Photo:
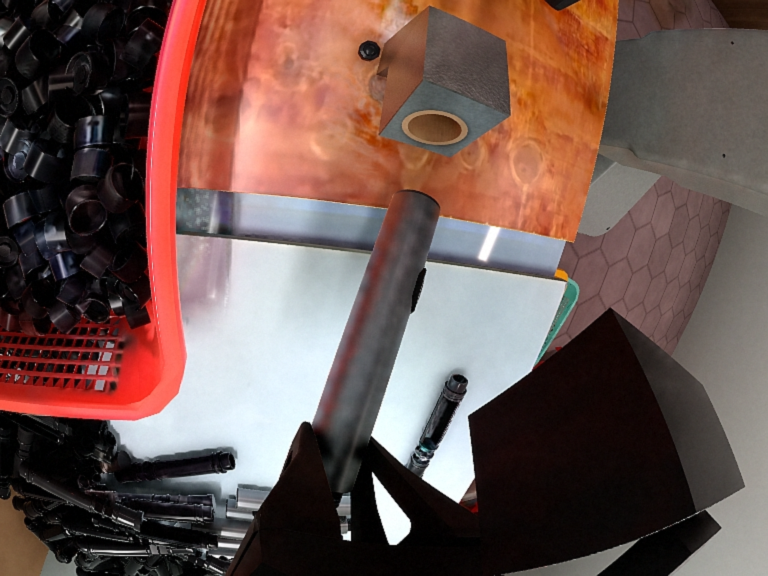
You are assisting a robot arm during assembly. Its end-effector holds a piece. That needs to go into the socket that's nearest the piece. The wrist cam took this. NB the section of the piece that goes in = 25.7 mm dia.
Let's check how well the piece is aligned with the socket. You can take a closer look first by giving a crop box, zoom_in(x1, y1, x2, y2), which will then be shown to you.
zoom_in(230, 10, 630, 410)
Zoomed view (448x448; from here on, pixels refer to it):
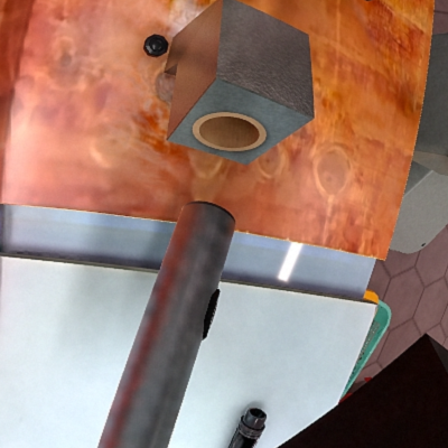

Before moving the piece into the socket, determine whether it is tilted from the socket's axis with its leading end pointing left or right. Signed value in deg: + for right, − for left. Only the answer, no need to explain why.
10.3

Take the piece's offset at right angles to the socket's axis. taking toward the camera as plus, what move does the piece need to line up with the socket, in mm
+15.8 mm

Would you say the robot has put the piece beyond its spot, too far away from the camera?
Yes

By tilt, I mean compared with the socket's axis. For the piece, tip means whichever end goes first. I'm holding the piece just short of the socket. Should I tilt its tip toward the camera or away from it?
Toward the camera.

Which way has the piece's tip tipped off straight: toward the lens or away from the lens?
Away from the lens, by 12.6°.
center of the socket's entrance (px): (229, 133)
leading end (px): (208, 217)
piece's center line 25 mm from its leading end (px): (193, 264)
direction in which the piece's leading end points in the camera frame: [0.31, -0.91, 0.28]
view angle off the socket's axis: 57.8 deg
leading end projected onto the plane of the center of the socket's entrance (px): (215, 148)
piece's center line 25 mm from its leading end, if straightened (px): (203, 270)
